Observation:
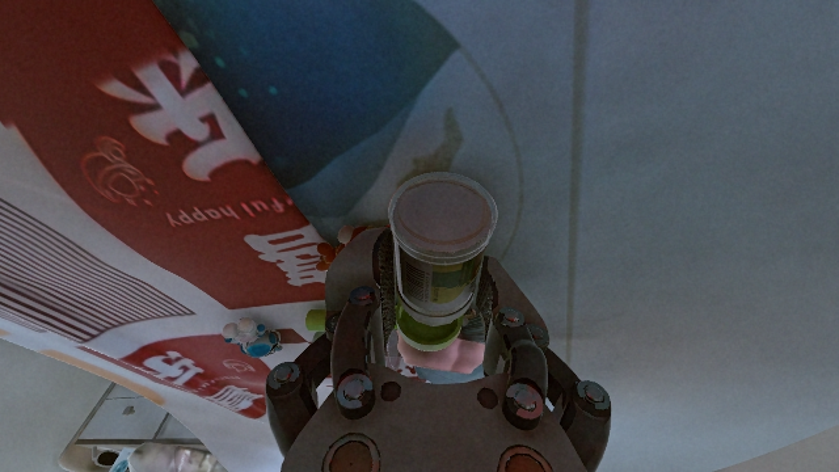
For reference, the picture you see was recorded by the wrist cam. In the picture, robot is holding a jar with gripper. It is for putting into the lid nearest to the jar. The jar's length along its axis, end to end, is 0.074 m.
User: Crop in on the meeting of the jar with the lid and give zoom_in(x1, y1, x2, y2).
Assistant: zoom_in(300, 80, 570, 350)
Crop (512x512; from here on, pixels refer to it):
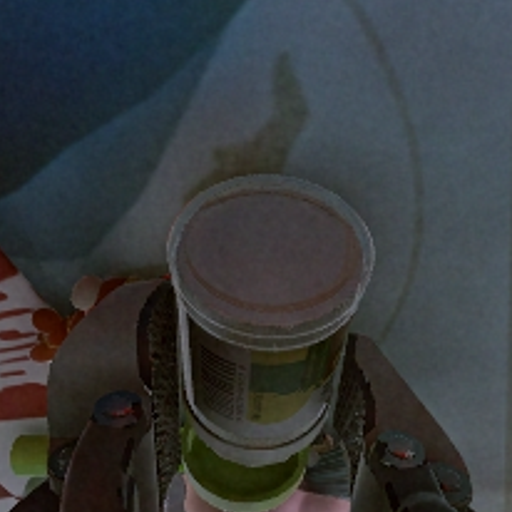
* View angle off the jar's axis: 27°
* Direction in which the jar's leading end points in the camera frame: [-0.01, 0.61, 0.79]
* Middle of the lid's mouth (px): (245, 441)
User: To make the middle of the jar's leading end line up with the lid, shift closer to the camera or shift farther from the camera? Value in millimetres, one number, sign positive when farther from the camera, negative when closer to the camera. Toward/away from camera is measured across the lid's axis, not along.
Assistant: 2
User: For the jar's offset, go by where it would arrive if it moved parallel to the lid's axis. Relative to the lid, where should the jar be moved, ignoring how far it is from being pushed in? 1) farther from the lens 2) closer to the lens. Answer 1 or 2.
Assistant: 1
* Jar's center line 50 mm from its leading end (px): (263, 310)
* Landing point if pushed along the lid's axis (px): (250, 448)
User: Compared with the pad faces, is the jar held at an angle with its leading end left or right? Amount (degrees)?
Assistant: Left, 1°
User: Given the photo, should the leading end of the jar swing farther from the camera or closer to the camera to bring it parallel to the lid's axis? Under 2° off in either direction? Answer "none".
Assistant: Closer
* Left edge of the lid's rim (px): (188, 435)
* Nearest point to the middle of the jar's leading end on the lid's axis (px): (248, 401)
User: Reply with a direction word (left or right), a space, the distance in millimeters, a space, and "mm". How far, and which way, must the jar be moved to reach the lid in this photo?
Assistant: left 2 mm
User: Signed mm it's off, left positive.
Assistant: -2 mm
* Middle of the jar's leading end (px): (254, 408)
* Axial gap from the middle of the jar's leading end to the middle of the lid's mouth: 24 mm
